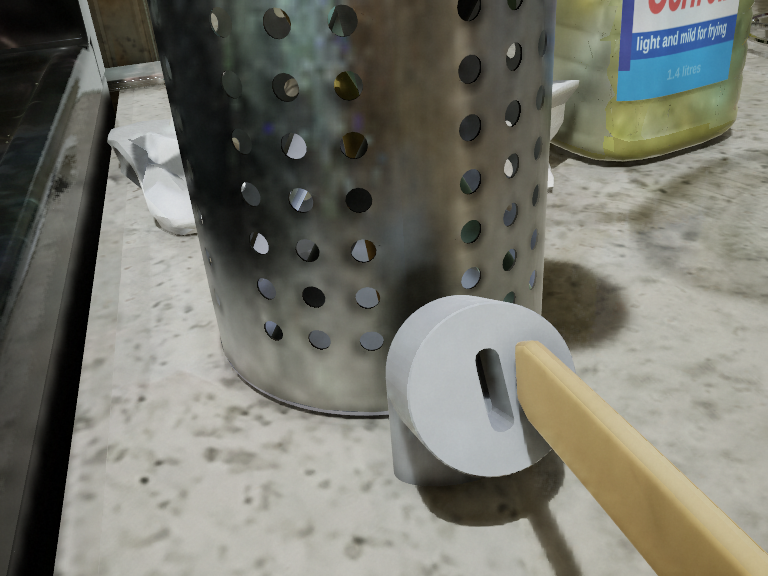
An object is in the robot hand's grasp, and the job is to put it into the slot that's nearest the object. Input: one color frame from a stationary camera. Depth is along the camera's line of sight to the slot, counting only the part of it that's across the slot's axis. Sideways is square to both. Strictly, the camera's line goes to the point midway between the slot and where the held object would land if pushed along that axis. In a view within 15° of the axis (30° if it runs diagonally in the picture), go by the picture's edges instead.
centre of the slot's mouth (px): (494, 390)
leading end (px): (523, 370)
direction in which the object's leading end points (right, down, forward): [-0.10, -0.21, 0.97]
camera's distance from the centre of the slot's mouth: 17.4 cm
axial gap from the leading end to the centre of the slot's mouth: 1.9 mm
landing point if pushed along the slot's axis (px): (520, 369)
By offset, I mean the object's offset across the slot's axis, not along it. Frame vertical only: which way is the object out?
Toward the top
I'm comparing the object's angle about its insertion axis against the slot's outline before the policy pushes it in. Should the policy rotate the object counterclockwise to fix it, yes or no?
Yes.
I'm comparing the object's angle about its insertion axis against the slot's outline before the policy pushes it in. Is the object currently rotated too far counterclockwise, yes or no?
No.
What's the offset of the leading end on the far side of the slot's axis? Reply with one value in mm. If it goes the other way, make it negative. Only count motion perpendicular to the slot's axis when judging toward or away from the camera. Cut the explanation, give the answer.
3.5
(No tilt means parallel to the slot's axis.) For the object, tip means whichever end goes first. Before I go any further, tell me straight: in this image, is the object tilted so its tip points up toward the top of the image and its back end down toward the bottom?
Yes
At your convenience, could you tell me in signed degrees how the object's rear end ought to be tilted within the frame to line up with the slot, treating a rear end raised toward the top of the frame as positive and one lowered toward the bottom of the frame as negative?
+10.2°
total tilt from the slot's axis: 10.2 degrees
